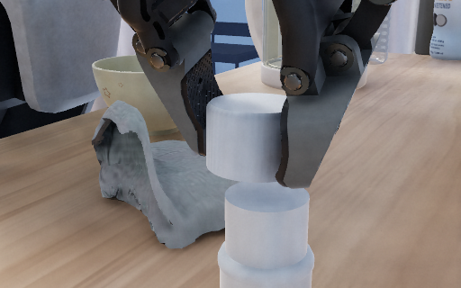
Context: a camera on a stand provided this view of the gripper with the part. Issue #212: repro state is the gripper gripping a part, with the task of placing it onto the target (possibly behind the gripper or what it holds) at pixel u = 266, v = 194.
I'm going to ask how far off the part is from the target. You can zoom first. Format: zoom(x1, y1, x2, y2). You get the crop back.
zoom(170, 100, 340, 270)
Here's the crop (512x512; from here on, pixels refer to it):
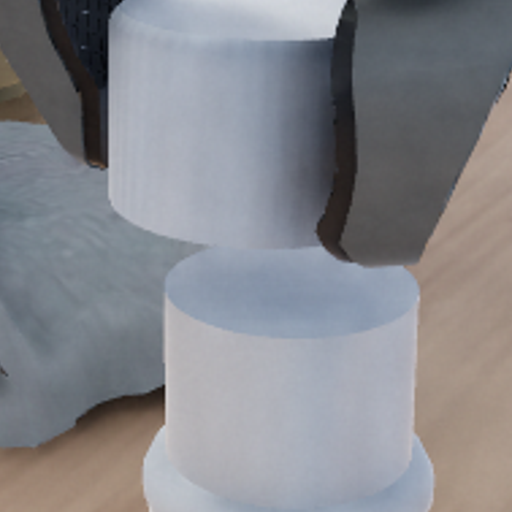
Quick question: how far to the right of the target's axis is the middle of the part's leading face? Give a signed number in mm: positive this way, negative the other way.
-4.4
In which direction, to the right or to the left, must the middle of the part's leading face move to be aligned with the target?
Right
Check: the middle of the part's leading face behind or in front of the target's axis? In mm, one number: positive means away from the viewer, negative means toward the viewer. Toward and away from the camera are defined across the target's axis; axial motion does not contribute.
-0.4
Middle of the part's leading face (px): [256, 196]
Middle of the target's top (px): [291, 284]
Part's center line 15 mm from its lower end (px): [260, 79]
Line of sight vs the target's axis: 67°
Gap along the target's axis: 11.8 mm
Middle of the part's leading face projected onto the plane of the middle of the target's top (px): [255, 285]
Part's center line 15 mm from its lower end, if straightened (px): [258, 80]
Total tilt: 1°
